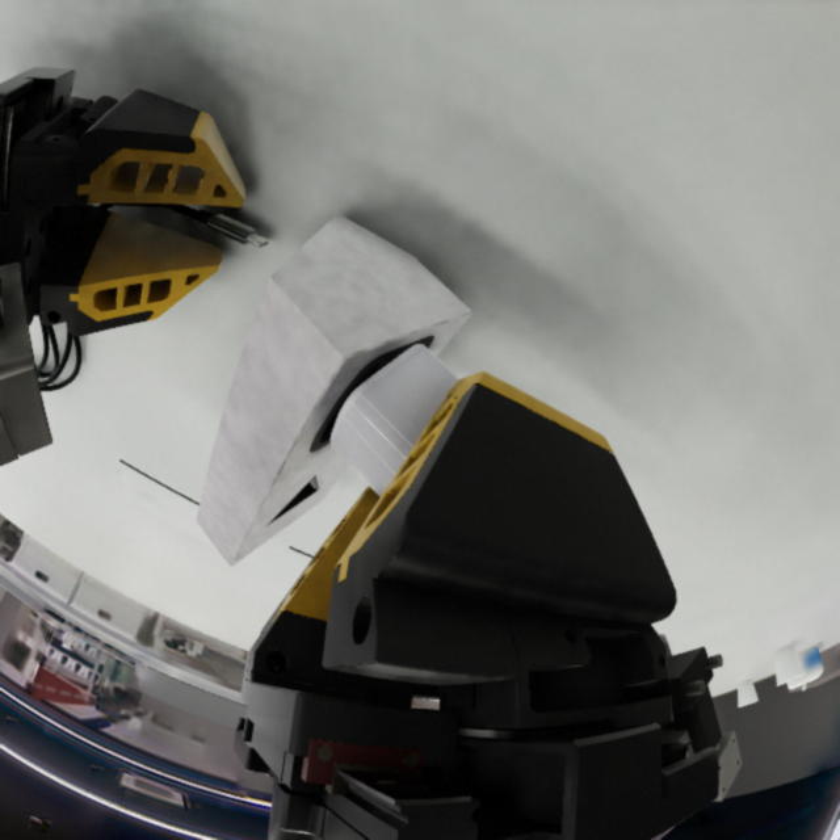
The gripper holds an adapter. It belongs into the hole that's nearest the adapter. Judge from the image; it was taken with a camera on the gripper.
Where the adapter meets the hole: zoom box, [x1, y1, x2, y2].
[190, 250, 470, 530]
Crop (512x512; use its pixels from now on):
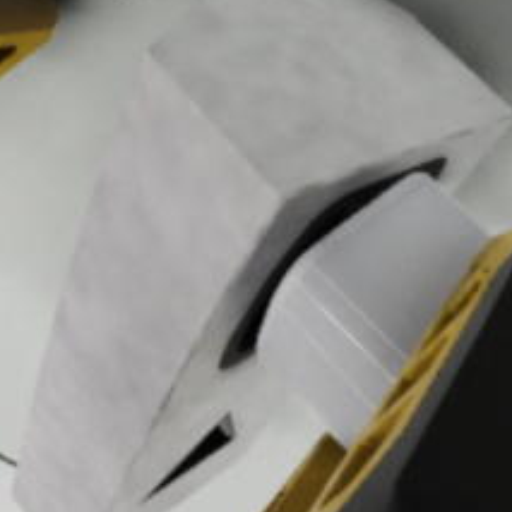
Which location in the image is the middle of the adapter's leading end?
(332, 264)
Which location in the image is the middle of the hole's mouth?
(332, 264)
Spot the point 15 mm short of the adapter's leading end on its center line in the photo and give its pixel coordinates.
(398, 330)
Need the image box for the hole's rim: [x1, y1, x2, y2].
[237, 174, 427, 353]
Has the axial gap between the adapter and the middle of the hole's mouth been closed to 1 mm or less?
no
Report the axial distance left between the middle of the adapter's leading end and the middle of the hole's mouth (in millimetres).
4.0 mm
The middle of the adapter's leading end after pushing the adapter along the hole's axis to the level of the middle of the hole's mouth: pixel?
(316, 246)
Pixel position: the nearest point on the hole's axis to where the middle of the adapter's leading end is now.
(346, 280)
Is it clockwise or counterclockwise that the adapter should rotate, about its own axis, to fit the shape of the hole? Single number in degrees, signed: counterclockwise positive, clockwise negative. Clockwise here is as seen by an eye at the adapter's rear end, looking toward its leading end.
-20
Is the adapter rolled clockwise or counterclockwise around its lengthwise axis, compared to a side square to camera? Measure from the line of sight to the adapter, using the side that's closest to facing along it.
clockwise
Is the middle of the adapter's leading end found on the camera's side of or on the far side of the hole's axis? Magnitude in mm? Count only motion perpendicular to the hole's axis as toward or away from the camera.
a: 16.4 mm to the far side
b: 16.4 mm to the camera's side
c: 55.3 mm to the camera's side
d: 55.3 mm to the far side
b
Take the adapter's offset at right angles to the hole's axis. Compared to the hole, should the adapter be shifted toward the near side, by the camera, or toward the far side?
Toward the far side, 16.4 mm.
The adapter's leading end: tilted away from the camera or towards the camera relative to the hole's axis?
towards
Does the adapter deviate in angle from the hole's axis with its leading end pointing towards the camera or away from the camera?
towards
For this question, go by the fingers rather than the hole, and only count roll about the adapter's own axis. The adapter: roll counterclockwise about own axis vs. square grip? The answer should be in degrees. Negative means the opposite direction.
15
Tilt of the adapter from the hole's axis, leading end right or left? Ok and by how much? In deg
left, 2°
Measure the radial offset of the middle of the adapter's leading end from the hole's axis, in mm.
16.4 mm
